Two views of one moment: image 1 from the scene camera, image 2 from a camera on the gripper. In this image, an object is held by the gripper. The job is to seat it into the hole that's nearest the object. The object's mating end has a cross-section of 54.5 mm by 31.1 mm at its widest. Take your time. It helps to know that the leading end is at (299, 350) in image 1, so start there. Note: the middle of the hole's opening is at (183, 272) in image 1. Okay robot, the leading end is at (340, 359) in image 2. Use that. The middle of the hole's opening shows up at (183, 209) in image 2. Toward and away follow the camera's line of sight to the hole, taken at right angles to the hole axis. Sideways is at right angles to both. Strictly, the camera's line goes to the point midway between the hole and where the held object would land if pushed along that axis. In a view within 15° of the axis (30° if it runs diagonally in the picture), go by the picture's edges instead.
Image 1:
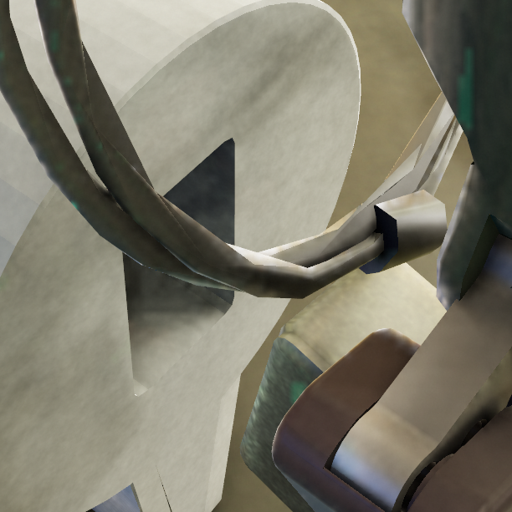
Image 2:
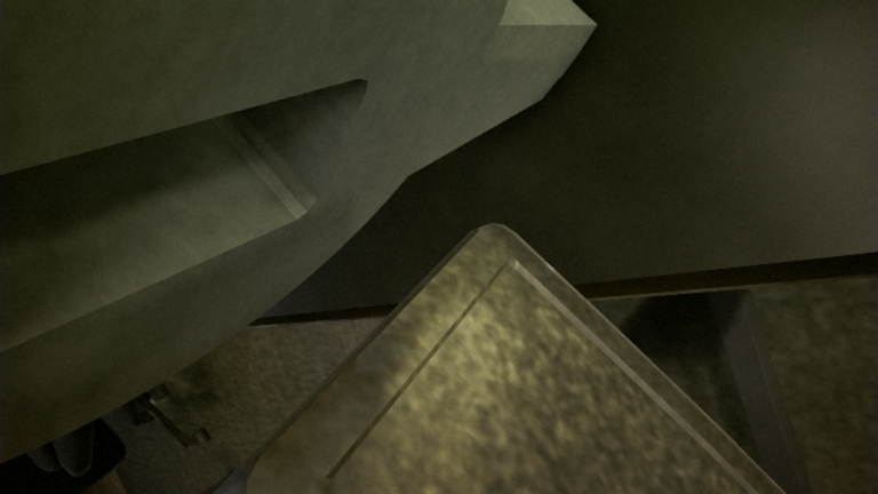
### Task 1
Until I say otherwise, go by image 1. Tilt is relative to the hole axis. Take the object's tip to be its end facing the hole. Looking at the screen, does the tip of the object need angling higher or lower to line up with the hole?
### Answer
Lower
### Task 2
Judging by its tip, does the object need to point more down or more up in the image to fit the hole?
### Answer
down
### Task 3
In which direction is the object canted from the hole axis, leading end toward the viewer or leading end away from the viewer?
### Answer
Toward
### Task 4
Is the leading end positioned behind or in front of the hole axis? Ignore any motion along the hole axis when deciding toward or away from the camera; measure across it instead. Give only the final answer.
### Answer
Behind
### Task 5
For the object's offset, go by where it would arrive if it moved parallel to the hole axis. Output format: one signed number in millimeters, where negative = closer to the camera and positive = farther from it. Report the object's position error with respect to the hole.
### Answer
3
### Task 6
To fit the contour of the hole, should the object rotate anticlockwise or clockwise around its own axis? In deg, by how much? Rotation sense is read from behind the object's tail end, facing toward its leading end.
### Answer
2° anticlockwise
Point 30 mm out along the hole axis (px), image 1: (298, 349)
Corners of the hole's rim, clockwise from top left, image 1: (120, 232), (234, 132), (234, 306), (135, 402)
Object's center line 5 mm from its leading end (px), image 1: (318, 367)
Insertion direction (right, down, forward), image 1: [-0.74, -0.46, 0.50]
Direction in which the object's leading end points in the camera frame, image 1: [-0.69, -0.59, 0.42]
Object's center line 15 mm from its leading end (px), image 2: (424, 444)
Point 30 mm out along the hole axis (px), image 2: (323, 382)
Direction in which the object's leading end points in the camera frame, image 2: [-0.70, -0.71, 0.04]
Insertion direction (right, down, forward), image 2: [-0.66, -0.73, 0.19]
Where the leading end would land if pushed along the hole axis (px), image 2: (205, 194)
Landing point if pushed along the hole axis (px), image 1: (188, 276)
